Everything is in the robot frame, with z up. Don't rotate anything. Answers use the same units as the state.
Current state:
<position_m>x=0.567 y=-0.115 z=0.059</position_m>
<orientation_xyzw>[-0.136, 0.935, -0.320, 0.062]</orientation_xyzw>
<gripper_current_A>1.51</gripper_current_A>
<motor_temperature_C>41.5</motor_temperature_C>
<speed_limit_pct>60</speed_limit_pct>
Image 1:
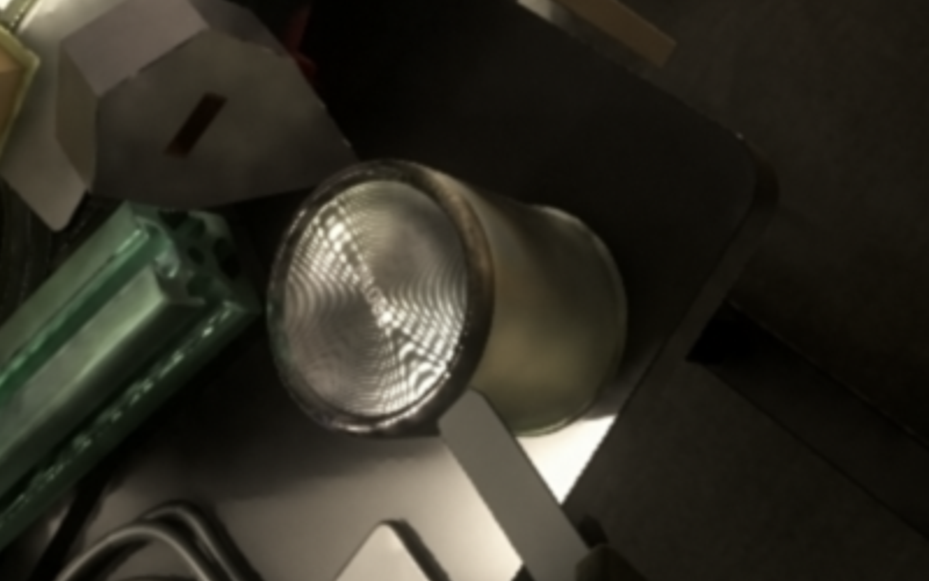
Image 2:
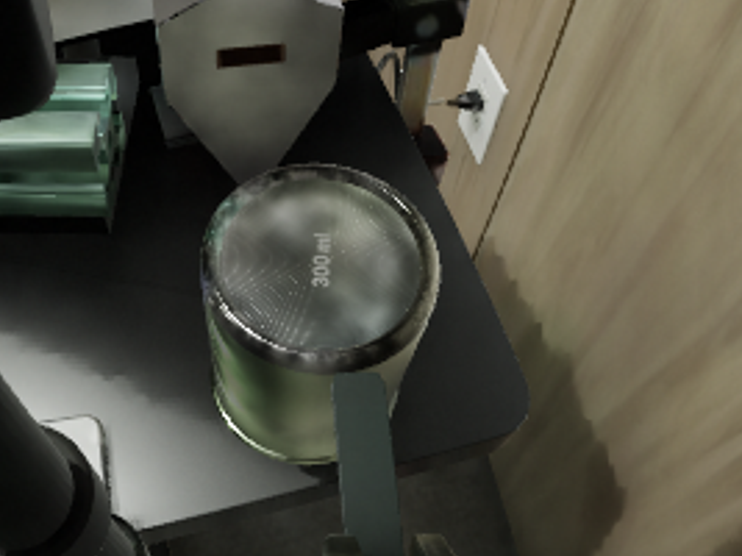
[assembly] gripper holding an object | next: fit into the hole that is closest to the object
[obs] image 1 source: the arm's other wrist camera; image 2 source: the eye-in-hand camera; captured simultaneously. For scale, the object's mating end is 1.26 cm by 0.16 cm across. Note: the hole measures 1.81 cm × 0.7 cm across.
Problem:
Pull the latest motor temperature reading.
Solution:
41.5 C
